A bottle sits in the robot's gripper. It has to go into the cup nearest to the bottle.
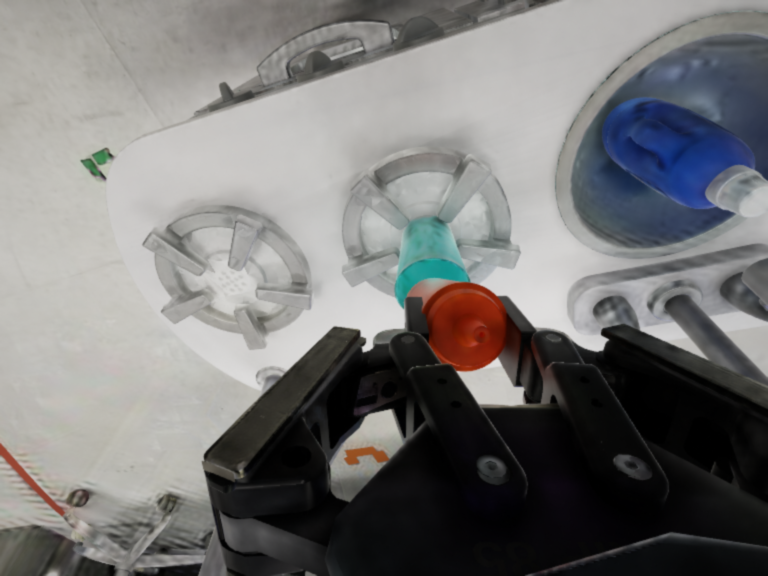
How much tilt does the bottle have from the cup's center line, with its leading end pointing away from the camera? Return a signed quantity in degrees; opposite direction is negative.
+36
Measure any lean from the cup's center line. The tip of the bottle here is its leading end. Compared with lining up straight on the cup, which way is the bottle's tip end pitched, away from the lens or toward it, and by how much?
Away from the lens, 36°
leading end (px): (433, 307)
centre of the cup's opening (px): (432, 290)
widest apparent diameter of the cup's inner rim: 73 px
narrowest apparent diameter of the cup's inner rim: 57 px
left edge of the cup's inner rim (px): (396, 294)
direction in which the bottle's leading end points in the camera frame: [-0.01, -0.02, 1.00]
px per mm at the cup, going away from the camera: 1.2
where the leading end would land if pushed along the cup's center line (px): (432, 291)
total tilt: 37 deg
